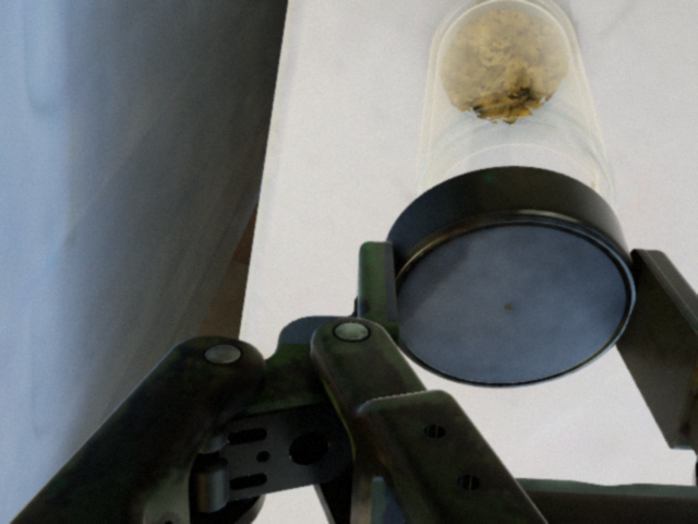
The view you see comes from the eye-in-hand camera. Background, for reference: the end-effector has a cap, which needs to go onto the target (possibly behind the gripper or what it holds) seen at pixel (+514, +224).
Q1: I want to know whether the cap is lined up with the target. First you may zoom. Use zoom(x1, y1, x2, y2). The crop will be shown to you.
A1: zoom(260, 0, 640, 380)
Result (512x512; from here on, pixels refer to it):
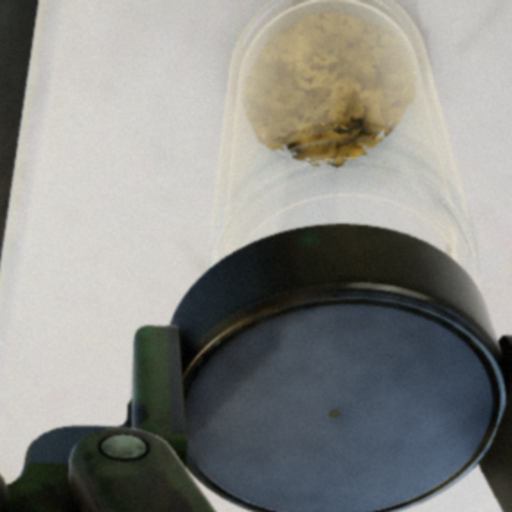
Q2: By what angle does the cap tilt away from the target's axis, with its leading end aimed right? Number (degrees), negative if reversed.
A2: -5
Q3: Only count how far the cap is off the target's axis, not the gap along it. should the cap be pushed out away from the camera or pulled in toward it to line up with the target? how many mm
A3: pushed out away from the camera, 2 mm
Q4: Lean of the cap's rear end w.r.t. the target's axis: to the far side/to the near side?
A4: far side
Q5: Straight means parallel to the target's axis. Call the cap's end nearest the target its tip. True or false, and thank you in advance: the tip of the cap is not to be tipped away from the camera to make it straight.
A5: False
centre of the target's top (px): [342, 303]
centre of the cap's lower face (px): [325, 352]
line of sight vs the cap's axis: 43°
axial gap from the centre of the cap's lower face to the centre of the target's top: 17 mm
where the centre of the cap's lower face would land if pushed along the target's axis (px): [324, 294]
